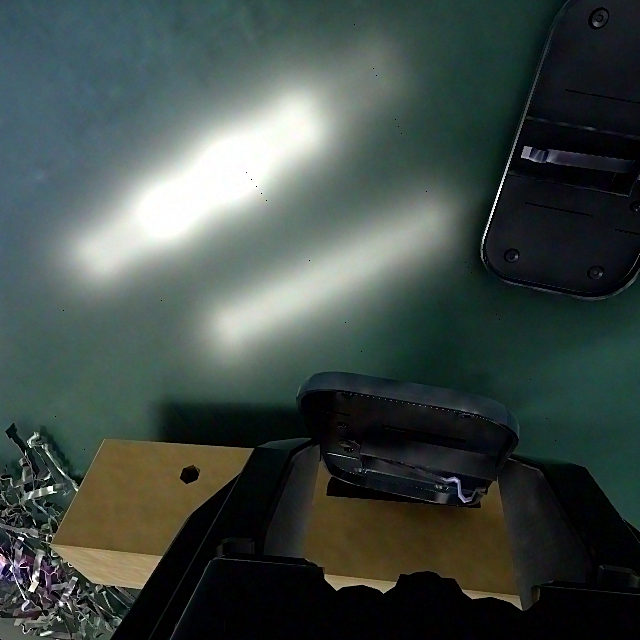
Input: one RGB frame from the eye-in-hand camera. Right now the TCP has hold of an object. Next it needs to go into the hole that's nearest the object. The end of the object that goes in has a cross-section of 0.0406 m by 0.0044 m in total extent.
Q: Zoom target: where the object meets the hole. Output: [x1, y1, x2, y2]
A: [250, 170, 640, 560]
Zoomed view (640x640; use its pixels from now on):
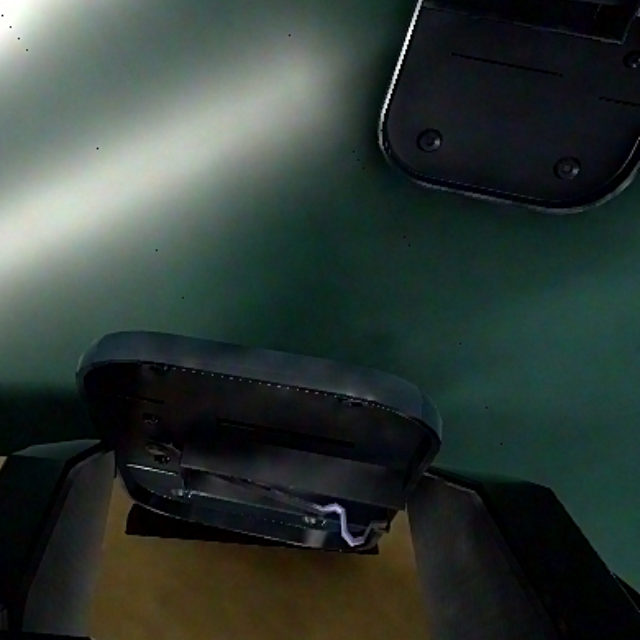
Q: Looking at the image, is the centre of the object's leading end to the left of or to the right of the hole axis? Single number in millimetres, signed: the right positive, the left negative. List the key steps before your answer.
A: Leading end at (246, 521), hole at (249, 526)
Gap along the axis ≈ 1.2 mm
Pushed straight in, it lands at (246, 524)
Its miss has a component of 2.8 px to the left
Scale that way ≈ 5.82 px/mm
Offset = 2.8 / 5.82 = 0.5 mm
Answer: -0.5
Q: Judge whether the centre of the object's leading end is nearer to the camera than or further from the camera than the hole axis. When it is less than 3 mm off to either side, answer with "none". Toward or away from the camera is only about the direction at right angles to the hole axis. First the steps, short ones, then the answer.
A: Leading end at (246, 521), hole at (249, 526)
Gap along the axis ≈ 1.2 mm
Pushed straight in, it lands at (246, 524)
Its miss has a component of 1.4 px further from the camera
Scale that way ≈ 5.38 px/mm
Offset = 1.4 / 5.38 = 0.3 mm
Answer: none
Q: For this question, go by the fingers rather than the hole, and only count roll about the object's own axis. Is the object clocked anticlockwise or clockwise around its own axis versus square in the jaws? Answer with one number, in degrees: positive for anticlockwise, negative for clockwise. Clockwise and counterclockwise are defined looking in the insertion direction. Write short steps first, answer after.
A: Across its leading end, its midline runs from (162, 503) to (333, 540)
Square in the fingers, that would run from (161, 516) to (334, 527)
So it's rolled about 8° clockwise
Answer: -8
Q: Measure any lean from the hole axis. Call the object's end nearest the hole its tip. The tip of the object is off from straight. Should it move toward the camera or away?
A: toward
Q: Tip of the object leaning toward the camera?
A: No
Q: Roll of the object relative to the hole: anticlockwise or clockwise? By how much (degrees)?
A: clockwise, 7°
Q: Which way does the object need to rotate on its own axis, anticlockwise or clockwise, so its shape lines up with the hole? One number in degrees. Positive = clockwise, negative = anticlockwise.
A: -7
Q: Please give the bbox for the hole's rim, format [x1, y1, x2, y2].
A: [125, 500, 378, 554]
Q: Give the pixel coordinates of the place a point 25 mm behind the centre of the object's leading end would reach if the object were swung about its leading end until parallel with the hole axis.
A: (246, 441)
